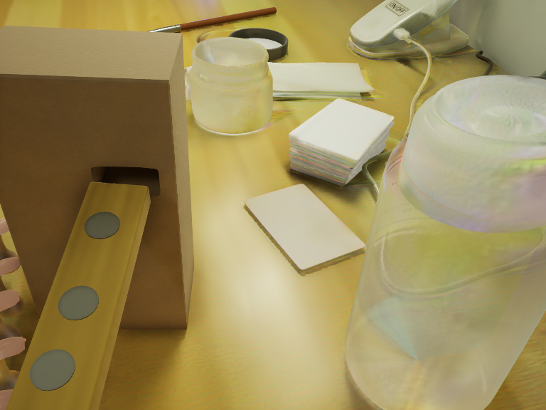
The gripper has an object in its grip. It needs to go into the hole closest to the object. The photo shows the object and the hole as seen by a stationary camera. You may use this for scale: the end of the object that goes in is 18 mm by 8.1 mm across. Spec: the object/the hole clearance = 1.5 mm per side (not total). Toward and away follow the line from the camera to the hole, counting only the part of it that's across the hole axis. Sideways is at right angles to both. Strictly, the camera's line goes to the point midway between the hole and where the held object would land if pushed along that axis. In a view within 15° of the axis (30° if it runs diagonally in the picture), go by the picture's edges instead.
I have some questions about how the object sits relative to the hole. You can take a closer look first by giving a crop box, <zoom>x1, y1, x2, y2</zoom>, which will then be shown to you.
<zoom>0, 140, 260, 400</zoom>
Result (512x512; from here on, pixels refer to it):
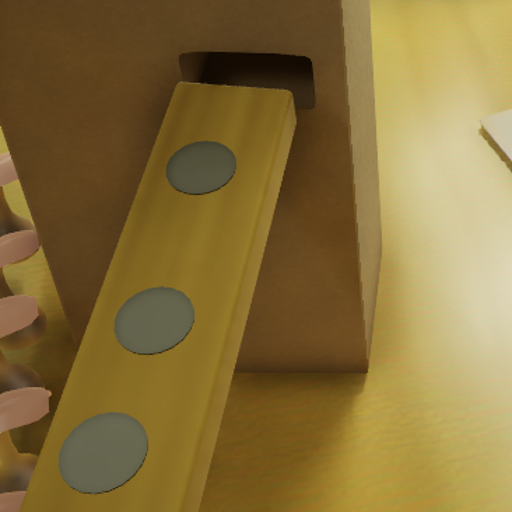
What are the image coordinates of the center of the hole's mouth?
(248, 80)
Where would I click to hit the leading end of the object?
(238, 100)
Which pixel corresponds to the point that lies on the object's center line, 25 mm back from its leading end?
(198, 230)
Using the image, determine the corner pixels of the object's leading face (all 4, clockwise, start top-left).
(176, 79), (293, 87), (298, 121), (185, 113)
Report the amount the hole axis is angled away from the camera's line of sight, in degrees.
38
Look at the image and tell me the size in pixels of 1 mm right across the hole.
6.4
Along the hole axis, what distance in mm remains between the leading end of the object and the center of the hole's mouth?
5.9 mm
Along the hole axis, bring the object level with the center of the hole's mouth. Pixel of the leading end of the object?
(245, 78)
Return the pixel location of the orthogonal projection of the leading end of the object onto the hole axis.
(241, 103)
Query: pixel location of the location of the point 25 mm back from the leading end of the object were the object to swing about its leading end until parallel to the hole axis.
(203, 209)
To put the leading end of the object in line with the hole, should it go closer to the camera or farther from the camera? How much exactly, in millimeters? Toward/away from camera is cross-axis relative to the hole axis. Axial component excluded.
0.3 mm farther
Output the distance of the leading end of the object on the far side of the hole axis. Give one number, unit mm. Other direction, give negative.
-0.3
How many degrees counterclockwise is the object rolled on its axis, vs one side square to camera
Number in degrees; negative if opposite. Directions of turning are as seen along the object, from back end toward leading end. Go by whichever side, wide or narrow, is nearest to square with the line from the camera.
19
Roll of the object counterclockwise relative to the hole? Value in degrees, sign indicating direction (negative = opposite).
-1
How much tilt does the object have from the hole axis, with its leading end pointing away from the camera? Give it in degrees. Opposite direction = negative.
-11
